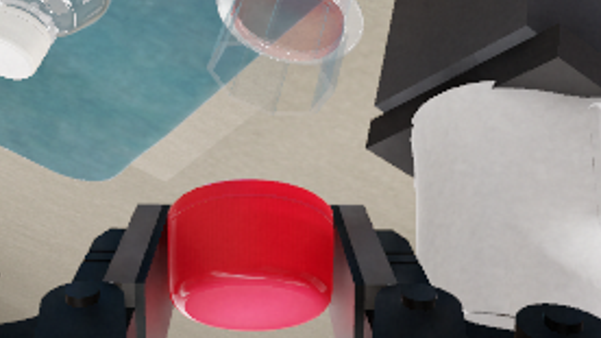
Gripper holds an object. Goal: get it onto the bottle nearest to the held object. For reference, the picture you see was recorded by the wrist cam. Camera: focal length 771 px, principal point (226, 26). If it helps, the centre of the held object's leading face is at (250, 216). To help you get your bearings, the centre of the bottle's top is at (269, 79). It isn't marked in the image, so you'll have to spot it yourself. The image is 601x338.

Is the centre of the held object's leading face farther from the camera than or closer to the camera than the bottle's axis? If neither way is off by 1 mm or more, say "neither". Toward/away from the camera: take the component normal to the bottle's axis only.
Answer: farther
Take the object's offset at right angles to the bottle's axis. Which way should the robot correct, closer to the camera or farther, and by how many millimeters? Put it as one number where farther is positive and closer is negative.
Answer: -13 mm
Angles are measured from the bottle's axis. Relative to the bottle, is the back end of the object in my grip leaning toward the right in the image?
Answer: Yes
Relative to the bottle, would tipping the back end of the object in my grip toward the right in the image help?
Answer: No
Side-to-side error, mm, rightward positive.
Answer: 4 mm
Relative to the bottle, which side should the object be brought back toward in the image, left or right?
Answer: Left
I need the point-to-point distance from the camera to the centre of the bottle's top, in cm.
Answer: 15.5 cm
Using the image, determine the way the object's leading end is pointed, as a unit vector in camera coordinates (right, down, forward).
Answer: [0.02, -0.78, 0.63]
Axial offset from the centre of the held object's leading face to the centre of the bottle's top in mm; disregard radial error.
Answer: 23 mm
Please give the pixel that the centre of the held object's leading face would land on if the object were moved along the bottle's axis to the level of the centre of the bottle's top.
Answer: (278, 117)
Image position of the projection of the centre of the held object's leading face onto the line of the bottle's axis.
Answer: (238, 181)
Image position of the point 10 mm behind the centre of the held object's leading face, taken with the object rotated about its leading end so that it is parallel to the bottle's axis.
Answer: (236, 264)
